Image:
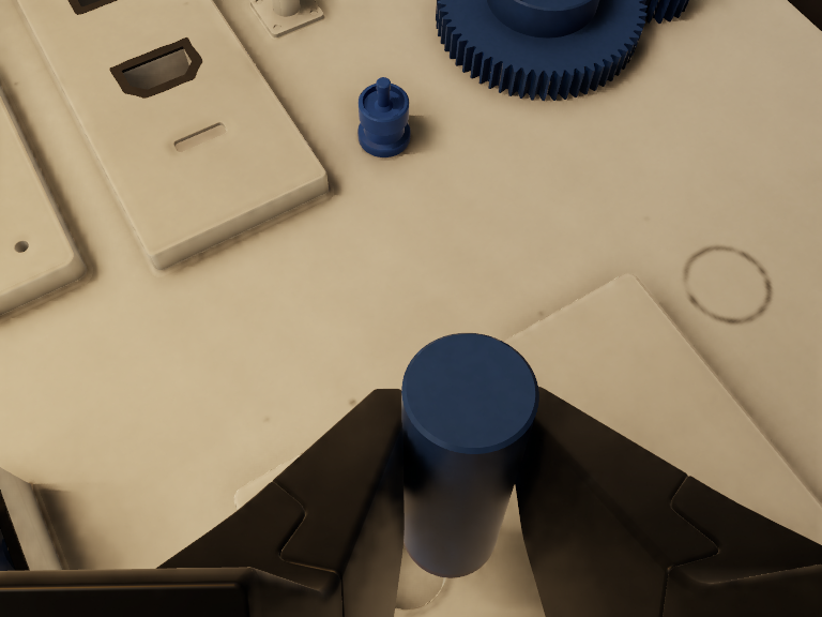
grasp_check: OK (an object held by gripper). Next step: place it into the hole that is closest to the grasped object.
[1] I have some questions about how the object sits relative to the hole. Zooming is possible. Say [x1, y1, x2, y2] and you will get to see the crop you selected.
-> [280, 317, 580, 617]
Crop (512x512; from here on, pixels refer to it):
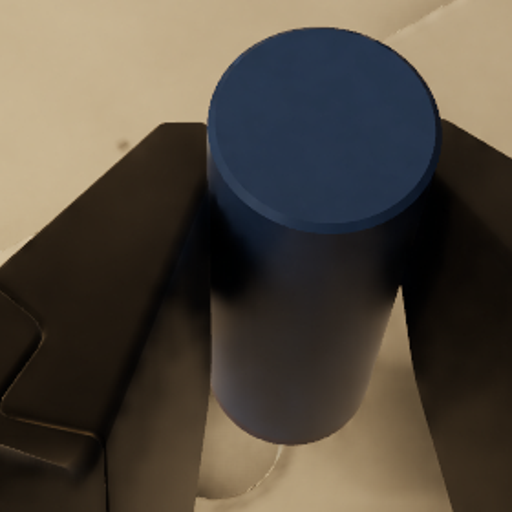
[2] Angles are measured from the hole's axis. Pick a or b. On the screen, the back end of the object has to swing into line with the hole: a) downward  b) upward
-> a
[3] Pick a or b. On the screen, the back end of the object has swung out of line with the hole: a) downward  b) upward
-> b
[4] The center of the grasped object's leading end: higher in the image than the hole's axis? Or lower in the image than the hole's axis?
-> higher
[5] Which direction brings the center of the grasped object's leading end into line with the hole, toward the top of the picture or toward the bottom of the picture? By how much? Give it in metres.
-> down, 0.0016 m
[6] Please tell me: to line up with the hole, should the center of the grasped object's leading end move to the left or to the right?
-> left
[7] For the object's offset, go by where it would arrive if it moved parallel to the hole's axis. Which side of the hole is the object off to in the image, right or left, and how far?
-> Right, 6.9 mm
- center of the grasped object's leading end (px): (288,364)
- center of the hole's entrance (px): (214,421)
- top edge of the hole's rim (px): (214,348)
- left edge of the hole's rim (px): (141,421)
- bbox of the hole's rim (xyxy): [142, 348, 284, 497]
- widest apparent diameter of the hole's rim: 150 px
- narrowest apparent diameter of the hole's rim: 142 px
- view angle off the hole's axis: 8°
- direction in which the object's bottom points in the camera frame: [-0.01, 0.57, 0.82]
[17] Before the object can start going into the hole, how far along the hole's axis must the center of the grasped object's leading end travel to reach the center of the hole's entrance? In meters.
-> Hard to tell when looking along the axis: about 0.0170 to 0.0340 m. A look from the side would settle it.
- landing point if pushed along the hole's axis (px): (272,407)
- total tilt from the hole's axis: 9°
